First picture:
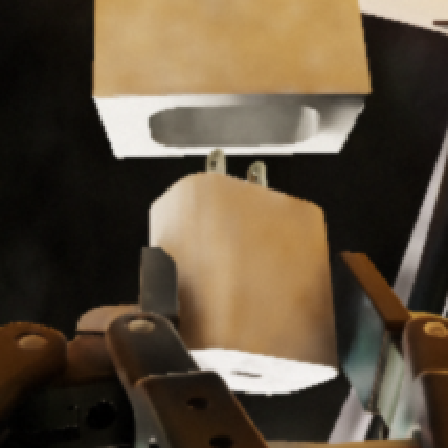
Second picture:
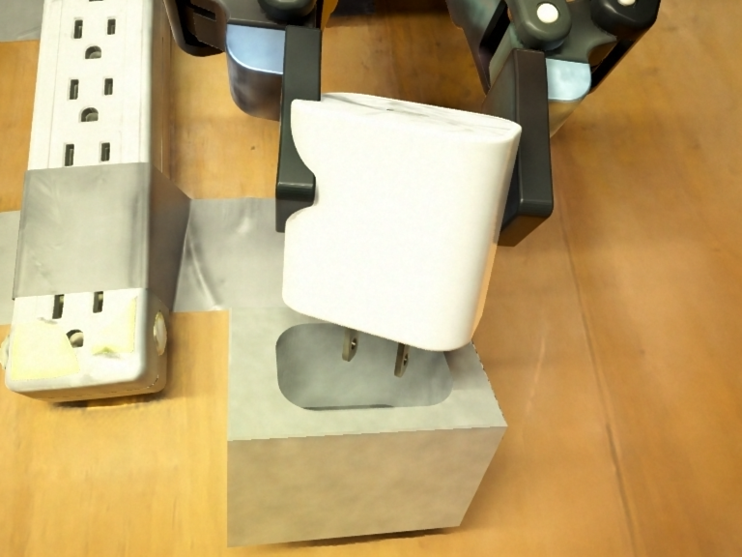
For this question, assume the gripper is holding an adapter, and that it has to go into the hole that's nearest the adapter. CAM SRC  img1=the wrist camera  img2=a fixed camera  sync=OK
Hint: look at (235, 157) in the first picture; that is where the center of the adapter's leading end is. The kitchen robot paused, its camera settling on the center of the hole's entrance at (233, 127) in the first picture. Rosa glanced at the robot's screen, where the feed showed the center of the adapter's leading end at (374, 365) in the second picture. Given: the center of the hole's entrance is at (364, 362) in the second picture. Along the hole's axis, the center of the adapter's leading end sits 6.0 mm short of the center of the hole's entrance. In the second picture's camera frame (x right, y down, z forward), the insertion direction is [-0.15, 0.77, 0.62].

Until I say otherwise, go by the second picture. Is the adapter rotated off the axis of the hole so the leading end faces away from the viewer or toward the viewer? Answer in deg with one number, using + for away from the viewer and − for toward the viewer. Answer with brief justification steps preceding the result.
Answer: If it were straight, the adapter would be seen about 43° from end-on
It's seen about 56° from end-on
Its back end leans 56 - 43 = 13° away from the viewer, so its leading end points toward the viewer
So: -13
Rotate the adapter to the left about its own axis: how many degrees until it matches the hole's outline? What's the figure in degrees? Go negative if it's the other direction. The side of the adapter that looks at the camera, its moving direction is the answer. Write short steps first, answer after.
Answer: Across its leading end, its midline runs from (346, 357) to (403, 374)
Matched to the hole, that would run from (344, 366) to (404, 364)
So it's rolled about 33° to the left
So: -33
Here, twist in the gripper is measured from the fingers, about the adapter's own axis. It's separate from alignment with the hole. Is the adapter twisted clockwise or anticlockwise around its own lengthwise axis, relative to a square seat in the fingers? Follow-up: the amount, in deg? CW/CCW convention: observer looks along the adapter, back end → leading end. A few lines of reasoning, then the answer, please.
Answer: Across its leading end, its midline runs from (346, 357) to (403, 374)
Square in the fingers, that would run from (344, 364) to (404, 366)
So it's rolled about 26° clockwise
So: 26° clockwise
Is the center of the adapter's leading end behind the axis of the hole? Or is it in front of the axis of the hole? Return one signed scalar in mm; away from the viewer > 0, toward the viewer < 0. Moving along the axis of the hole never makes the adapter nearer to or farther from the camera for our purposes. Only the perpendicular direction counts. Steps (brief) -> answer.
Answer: The second picture: leading end at (374, 365), hole at (364, 362)
The first picture: leading end at (235, 157), hole at (233, 127)
Let g be the gap along the axis, d the offset away from the second picture's camera, and s the offset to the right in the second picture
s ≈ 2.6 mm
In the second picture it looks -0.2 mm out along the axis: 0.69 g + 0.73 d - 0.01 s = -0.2
In the first picture it looks 7.9 mm out along the axis: 0.93 g - 0.35 d + 0.14 s = 7.9
Solving: g = 5.9 mm, d = -5.8 mm
So: -5.8
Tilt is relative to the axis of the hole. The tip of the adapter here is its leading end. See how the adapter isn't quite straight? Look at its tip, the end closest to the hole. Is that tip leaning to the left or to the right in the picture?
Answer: Right
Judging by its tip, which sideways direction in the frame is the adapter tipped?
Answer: Right
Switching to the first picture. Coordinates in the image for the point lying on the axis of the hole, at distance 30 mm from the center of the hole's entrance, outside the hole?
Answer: (238, 242)
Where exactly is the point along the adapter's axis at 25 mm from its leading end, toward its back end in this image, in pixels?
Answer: (240, 244)
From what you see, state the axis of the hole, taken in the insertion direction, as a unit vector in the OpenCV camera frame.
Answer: [-0.01, -0.99, 0.15]
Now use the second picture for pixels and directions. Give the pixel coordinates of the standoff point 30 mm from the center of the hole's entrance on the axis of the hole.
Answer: (384, 267)
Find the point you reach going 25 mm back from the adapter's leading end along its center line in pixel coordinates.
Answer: (387, 267)
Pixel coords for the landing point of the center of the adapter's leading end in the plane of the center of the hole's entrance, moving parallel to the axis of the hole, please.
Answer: (370, 382)
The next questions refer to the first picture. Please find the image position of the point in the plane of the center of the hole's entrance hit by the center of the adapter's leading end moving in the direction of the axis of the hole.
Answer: (234, 136)
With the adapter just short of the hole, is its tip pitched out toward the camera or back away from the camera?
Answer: Back away from the camera
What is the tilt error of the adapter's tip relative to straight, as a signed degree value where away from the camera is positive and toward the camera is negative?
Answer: +14°
